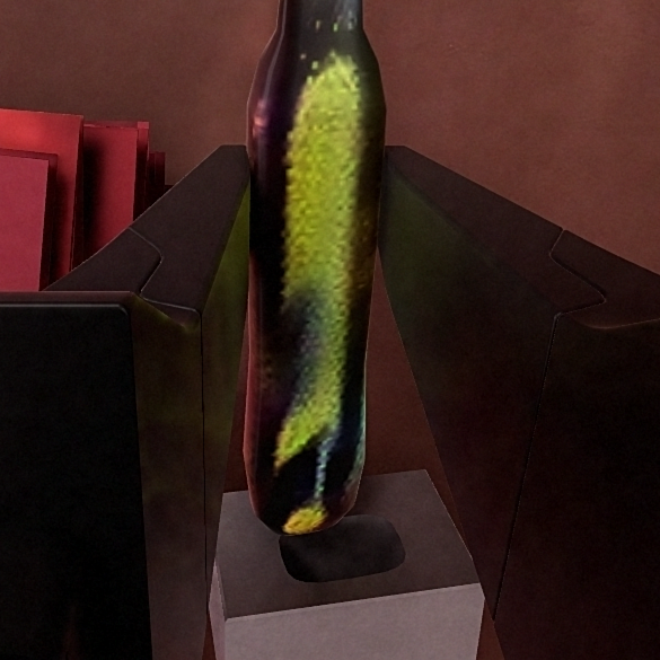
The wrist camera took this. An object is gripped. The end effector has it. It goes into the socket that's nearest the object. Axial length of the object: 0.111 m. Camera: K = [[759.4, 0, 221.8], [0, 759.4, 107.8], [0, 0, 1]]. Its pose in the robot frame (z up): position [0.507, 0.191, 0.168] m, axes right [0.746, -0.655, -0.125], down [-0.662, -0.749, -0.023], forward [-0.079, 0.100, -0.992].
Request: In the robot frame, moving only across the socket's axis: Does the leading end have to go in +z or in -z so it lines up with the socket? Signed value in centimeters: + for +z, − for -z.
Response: 0.04
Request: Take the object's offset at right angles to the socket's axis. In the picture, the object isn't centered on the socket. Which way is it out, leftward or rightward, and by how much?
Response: Leftward, 7.1 mm
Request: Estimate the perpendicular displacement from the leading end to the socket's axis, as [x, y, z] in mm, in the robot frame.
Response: [5.0, -5.0, 0.4]
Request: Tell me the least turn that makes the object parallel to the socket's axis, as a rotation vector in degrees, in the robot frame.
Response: [-2, 2, 0]
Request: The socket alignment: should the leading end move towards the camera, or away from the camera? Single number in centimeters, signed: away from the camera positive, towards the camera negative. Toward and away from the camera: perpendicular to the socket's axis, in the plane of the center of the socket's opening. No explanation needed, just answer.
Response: -0.02
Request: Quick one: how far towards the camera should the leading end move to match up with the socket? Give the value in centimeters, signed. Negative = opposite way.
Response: 0.02
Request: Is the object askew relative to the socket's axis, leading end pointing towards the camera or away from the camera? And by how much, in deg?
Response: 3° away
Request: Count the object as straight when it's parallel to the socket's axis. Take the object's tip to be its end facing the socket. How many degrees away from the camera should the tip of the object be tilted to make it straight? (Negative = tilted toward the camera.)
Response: -3°
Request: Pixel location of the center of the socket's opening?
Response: [341, 546]
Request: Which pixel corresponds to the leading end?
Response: [300, 523]
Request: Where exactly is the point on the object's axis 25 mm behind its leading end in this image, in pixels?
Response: [305, 407]
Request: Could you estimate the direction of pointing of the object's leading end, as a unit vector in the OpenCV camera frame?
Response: [0.01, 0.93, 0.36]
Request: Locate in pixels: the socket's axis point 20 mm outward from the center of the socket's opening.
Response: [347, 452]
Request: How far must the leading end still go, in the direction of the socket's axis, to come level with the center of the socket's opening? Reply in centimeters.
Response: 0.37 cm
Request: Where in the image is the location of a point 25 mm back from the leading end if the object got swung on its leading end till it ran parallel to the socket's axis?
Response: [305, 402]
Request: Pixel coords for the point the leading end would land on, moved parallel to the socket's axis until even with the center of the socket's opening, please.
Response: [300, 540]
